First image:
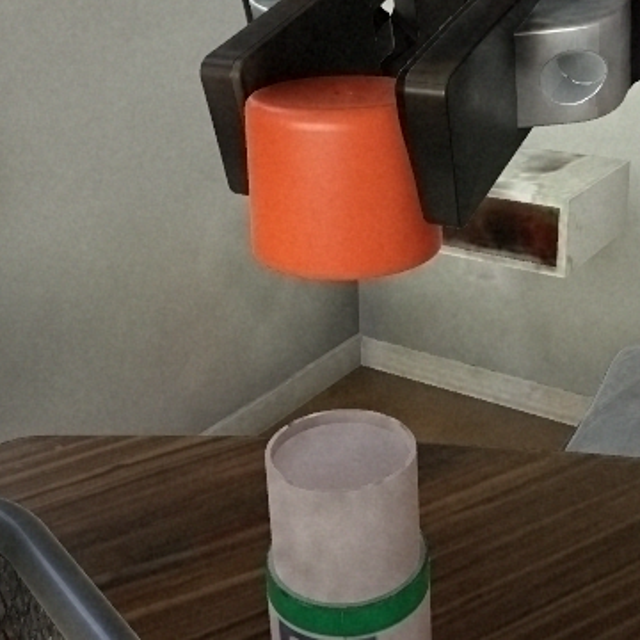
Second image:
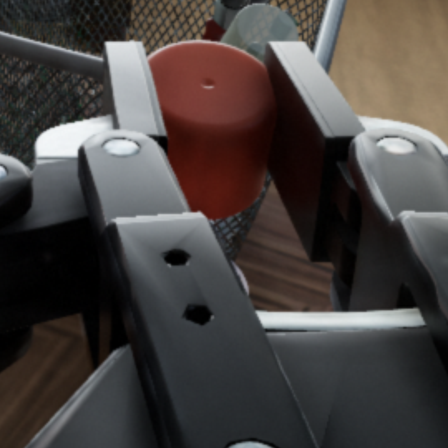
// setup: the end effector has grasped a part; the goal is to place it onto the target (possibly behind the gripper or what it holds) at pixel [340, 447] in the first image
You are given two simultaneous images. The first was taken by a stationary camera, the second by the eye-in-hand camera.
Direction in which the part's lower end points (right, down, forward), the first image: [0.02, 0.95, 0.31]
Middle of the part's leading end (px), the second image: [194, 167]
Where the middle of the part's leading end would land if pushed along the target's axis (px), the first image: [358, 458]
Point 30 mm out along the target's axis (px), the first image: [330, 266]
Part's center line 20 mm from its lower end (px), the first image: [342, 103]
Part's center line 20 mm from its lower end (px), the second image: [206, 89]
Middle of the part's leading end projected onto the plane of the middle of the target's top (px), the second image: [173, 279]
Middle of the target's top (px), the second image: [193, 286]
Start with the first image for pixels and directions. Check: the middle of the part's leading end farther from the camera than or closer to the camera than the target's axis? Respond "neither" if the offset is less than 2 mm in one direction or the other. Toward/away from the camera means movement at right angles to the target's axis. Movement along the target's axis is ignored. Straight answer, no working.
Closer
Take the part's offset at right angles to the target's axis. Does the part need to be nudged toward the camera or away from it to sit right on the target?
Away from it
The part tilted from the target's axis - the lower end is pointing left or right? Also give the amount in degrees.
Left, 1 degree
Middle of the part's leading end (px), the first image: [347, 244]
